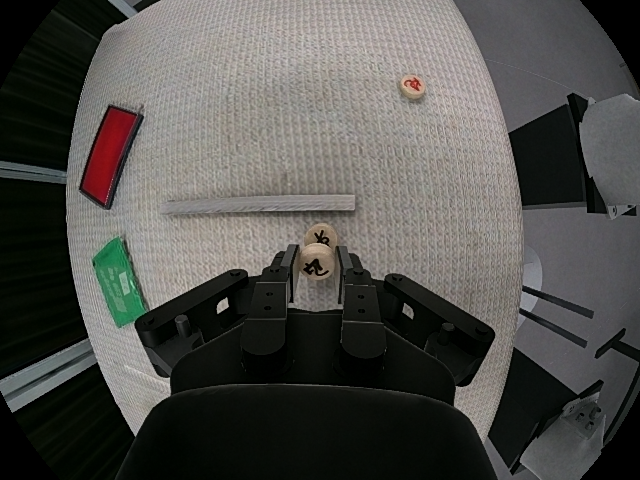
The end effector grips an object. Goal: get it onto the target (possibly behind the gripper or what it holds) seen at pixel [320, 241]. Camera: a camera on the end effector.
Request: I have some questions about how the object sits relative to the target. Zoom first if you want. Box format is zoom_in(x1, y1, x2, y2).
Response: zoom_in(260, 200, 360, 300)
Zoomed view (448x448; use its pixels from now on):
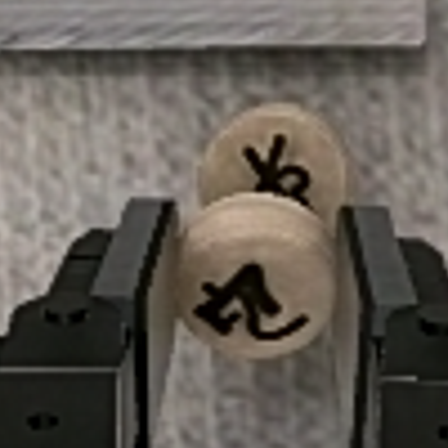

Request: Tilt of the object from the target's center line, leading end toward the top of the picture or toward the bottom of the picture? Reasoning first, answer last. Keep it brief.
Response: Leading end at (256, 255)
10 mm back along its center line: (255, 295)
If it were straight, that would be at (250, 264)
The difference has a component of 32.5 px toward the bottom of the picture
At about 6.94 px/mm, that's 32.5 / 6.94 = 4.7 mm
Its tail end leans asin(4.7 / 10) = 28° that way, so its leading end points toward the top of the picture
Answer: up

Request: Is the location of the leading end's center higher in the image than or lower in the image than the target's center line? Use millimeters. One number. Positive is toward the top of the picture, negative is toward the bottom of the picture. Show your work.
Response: Leading end at (256, 255), target at (273, 186)
Gap along the axis ≈ 9.1 mm
Pushed straight on, it lands at (260, 247)
Its miss has a component of 61.3 px toward the bottom of the picture
Scale that way ≈ 6.29 px/mm
Offset = 61.3 / 6.29 = 9.7 mm
Answer: -9.7

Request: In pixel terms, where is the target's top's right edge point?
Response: (347, 186)

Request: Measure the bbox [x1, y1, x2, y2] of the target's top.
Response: [199, 112, 345, 258]

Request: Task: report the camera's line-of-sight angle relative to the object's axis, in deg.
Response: 36 degrees

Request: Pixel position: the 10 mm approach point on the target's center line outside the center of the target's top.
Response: (269, 190)

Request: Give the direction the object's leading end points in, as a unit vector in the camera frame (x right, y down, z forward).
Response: [0.00, -0.53, 0.85]
